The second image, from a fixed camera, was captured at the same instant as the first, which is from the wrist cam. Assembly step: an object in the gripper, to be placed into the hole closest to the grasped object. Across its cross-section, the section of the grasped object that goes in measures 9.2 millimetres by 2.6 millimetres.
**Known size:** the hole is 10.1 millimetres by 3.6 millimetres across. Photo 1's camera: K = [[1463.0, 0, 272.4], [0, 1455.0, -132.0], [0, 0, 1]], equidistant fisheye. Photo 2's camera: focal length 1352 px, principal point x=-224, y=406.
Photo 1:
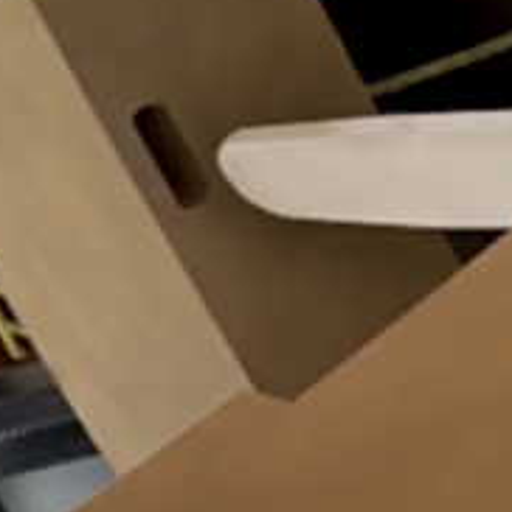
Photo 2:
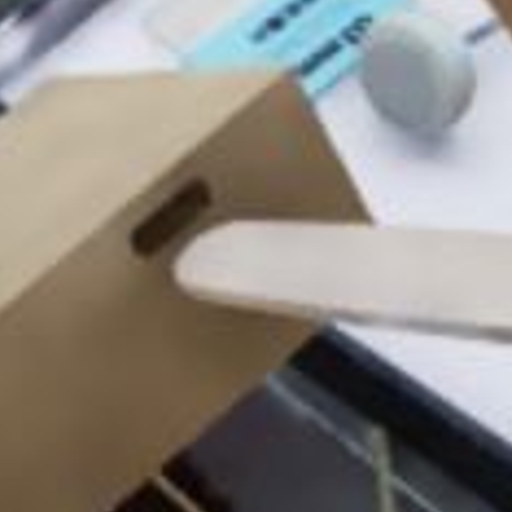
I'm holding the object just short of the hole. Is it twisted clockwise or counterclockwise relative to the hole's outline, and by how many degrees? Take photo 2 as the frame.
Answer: Counterclockwise, 9 degrees.
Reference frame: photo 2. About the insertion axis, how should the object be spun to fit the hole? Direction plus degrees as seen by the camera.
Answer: CW 9°
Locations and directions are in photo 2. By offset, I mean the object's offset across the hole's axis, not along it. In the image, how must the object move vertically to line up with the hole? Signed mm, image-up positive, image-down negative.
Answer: +3.5 mm
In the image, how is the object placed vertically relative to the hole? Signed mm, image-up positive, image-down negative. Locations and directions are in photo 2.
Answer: -3.5 mm
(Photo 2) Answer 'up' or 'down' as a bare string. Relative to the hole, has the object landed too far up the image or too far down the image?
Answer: down
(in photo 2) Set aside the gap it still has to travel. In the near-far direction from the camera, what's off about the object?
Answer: It's too near the camera.
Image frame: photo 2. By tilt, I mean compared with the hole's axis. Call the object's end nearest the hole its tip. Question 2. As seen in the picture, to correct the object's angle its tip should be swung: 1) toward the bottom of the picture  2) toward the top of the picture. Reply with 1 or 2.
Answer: 2
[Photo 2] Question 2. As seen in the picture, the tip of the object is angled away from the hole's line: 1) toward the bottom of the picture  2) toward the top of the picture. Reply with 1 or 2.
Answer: 1
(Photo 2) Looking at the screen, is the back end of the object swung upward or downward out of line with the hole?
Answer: upward
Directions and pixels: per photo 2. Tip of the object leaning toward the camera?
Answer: No
